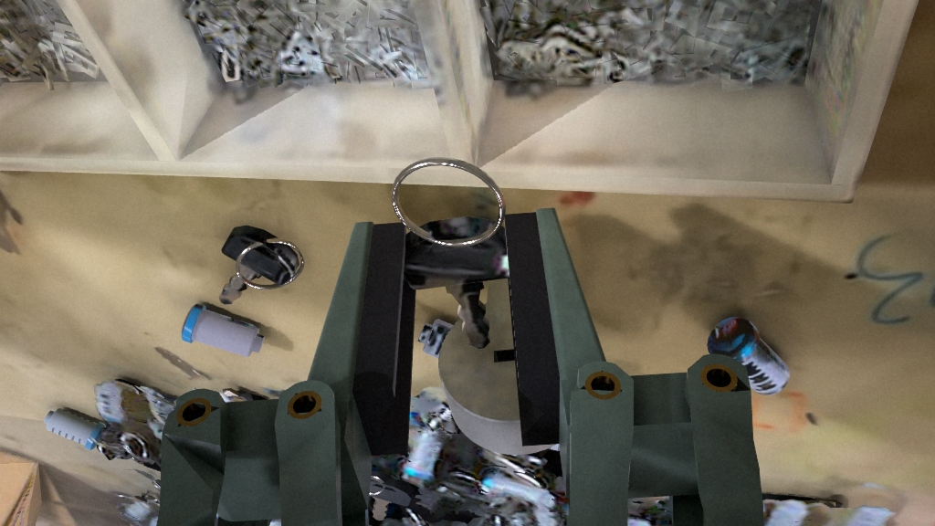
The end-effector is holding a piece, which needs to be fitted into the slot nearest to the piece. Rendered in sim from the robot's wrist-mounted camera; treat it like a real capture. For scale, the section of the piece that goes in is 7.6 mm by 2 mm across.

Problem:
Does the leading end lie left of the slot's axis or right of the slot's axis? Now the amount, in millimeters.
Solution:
left, 8 mm
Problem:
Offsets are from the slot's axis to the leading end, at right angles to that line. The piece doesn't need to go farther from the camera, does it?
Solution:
No, it doesn't.
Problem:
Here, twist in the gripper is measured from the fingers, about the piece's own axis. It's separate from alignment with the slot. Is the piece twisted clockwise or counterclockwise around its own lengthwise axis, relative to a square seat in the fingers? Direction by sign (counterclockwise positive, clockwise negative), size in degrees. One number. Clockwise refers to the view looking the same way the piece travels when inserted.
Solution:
1
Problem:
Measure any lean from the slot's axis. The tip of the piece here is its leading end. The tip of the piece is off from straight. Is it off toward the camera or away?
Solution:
away
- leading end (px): x=481, y=345
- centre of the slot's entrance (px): x=512, y=354
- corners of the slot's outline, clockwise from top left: x=496, y=351, x=527, y=348, x=528, y=358, x=496, y=361
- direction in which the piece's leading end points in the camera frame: [0.15, 0.58, 0.80]
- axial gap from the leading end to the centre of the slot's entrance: 1 mm
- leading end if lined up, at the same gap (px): x=511, y=352
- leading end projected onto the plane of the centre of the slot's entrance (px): x=481, y=347
